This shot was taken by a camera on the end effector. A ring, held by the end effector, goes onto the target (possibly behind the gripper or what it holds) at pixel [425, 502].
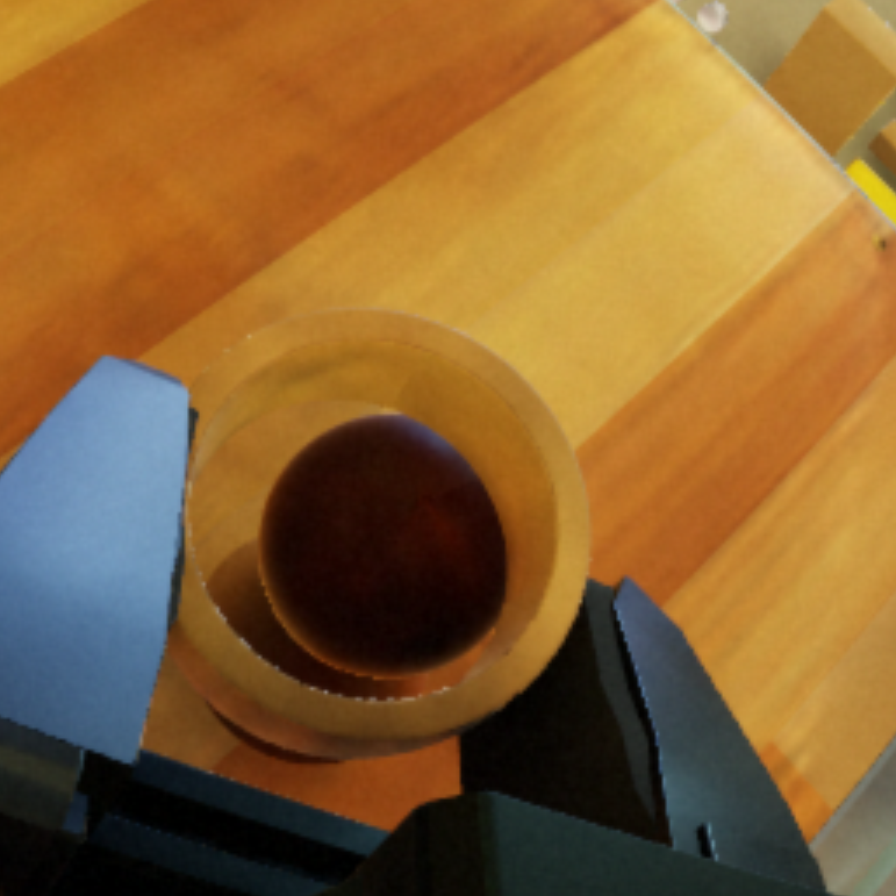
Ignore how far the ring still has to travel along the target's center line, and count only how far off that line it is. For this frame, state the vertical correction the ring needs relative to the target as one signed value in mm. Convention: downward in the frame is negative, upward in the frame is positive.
+7.2 mm
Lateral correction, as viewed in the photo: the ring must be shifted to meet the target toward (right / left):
Right
